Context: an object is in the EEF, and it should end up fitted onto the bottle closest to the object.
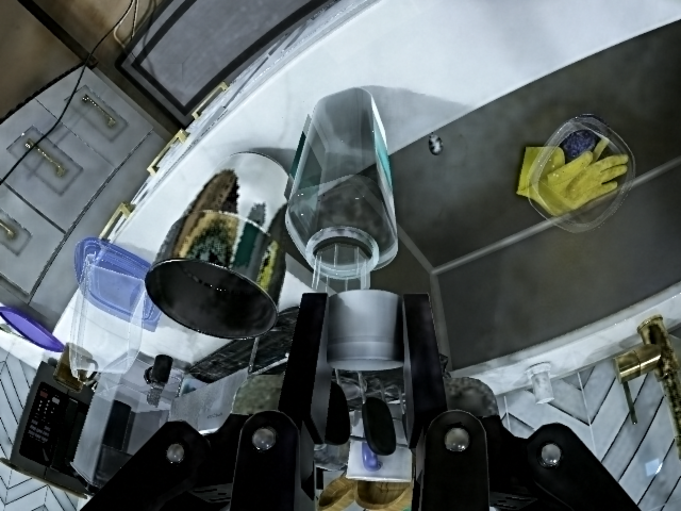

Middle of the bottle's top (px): (340, 288)
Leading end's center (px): (364, 302)
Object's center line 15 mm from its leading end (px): (364, 352)
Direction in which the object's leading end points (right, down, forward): [0.02, -0.89, 0.45]
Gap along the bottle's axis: 4.9 mm
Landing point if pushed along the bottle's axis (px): (364, 289)
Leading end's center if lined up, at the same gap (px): (339, 301)

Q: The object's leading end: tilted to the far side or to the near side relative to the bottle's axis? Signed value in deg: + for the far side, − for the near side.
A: -15

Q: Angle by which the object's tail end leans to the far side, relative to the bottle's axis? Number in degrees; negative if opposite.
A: 15

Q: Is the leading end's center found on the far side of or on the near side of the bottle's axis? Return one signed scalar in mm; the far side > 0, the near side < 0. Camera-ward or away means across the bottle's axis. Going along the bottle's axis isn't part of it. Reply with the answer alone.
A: 0.1
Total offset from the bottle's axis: 7.4 mm
